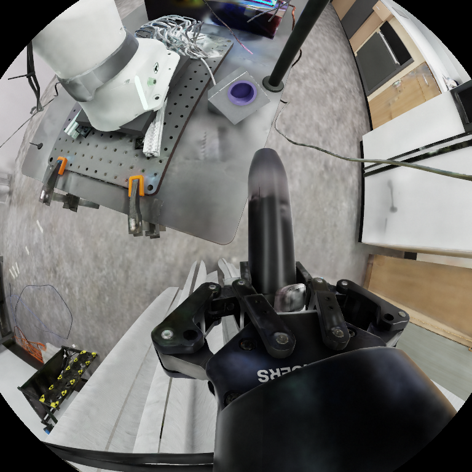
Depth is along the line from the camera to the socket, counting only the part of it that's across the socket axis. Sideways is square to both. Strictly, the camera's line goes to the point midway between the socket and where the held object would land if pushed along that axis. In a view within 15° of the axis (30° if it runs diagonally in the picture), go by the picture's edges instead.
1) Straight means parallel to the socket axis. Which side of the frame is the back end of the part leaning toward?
Left
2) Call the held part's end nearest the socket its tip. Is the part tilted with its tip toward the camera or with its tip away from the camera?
It's tilted 8° with its tip toward the camera.
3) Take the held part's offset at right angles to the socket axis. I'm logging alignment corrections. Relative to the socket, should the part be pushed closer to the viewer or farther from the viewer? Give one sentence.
It should be pushed closer to the viewer.
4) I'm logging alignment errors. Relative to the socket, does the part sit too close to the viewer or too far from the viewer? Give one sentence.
It sits too far from the viewer.
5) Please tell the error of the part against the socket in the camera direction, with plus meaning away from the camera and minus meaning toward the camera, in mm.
+12.7 mm
